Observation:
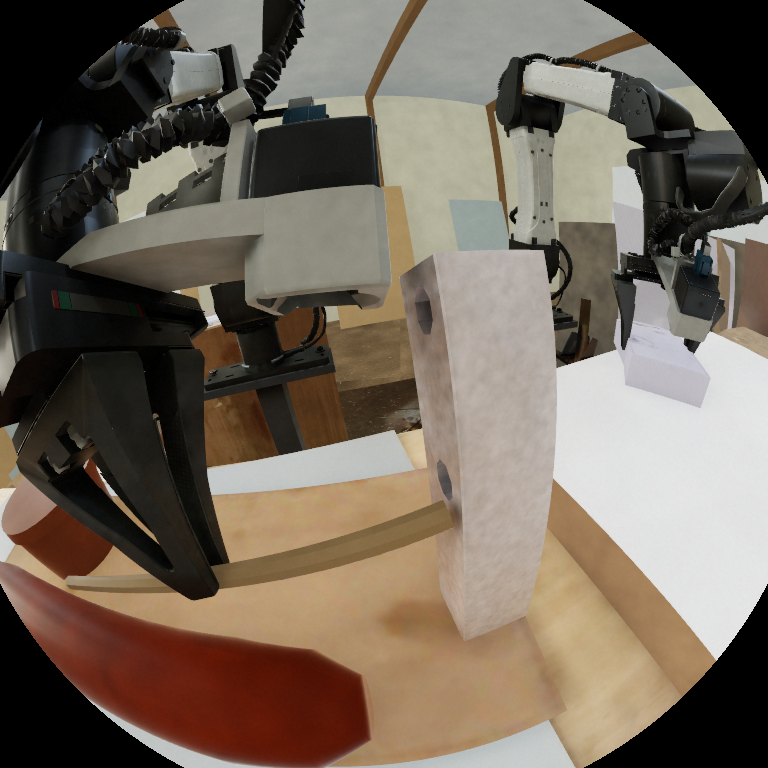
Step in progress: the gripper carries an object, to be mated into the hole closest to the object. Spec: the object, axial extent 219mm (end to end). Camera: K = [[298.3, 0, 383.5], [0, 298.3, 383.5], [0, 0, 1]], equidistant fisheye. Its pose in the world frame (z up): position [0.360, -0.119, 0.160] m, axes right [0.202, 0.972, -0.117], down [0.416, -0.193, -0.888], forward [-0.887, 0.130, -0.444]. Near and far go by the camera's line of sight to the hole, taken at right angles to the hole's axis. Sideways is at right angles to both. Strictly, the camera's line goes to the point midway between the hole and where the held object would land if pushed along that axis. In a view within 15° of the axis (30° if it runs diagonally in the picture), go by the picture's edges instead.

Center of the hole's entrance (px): [444, 480]
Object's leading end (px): [448, 513]
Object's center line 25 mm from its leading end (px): [366, 544]
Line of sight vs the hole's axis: 75°
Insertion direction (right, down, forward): [0.97, -0.20, 0.14]
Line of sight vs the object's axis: 87°
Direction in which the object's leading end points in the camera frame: [0.93, -0.37, 0.01]
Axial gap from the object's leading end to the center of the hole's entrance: 1.9 mm
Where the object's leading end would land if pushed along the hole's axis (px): [454, 511]
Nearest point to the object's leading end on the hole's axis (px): [438, 481]
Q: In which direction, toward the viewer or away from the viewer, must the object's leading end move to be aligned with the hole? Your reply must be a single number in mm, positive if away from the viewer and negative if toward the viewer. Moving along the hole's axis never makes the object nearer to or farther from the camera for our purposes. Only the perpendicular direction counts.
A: 1.5
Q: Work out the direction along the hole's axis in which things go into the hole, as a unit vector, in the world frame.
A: [-0.01, 1.00, 0.00]
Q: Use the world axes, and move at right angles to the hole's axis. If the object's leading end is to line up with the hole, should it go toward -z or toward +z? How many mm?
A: +z, 5.1 mm
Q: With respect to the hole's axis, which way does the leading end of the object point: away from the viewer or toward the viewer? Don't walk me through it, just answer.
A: Toward
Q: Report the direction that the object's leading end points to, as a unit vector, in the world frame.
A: [0.02, 0.98, 0.22]
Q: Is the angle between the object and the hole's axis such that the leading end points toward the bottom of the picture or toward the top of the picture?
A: Up
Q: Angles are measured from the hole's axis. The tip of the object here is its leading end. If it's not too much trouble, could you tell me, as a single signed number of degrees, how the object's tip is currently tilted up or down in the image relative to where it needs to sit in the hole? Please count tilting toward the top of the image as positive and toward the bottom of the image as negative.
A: +6°
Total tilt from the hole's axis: 13°
